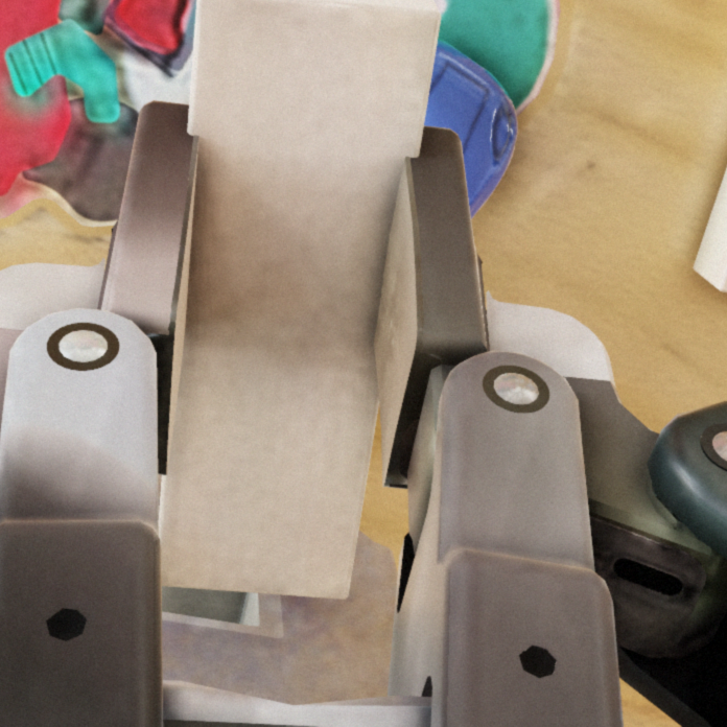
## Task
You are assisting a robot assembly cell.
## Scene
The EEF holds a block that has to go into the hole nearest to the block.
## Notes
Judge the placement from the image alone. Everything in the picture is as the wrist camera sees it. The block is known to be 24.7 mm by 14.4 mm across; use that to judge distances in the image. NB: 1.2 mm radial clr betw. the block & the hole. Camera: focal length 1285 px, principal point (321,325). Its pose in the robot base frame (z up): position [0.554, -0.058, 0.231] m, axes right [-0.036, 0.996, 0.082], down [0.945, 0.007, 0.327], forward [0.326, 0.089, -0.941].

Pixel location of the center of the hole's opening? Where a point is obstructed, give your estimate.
(161,578)

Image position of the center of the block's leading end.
(252,559)

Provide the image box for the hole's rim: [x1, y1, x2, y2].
[56, 532, 259, 627]

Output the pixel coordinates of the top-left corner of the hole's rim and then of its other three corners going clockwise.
(69,532), (256,563), (259,627), (56,594)

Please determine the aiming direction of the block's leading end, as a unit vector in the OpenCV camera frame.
[-0.12, 0.88, 0.45]

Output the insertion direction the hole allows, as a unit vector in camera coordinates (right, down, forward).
[-0.23, 0.93, 0.30]

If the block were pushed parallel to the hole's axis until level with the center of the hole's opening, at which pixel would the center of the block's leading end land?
(237,621)

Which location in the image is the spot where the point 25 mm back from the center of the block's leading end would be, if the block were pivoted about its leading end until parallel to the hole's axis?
(293,386)

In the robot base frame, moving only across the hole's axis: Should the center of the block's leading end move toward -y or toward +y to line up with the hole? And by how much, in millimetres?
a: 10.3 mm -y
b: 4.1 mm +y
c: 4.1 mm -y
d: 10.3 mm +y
a

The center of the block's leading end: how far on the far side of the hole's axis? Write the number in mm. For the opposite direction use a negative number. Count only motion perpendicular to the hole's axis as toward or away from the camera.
-6.7

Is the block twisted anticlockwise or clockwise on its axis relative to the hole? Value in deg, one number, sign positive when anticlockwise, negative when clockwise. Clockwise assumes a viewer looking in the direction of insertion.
-1.1

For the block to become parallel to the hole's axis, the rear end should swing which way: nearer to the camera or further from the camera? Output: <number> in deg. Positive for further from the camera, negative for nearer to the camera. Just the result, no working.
9.2

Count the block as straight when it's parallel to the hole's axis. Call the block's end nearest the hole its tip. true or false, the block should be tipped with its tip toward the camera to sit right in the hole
true

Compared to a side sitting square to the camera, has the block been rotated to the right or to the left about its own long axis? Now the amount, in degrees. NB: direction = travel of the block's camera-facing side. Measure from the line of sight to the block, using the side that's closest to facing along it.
3.3° right

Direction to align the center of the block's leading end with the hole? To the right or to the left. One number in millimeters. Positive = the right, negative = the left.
-11.3

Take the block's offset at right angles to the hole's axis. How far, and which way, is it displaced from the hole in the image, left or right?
11.3 mm right

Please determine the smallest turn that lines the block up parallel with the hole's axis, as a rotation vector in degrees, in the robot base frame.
[-2, -8, -7]

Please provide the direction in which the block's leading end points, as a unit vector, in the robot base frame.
[0.99, -0.07, -0.15]

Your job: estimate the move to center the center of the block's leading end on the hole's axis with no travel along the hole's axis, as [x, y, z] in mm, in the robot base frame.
[-2.0, -10.3, -7.9]
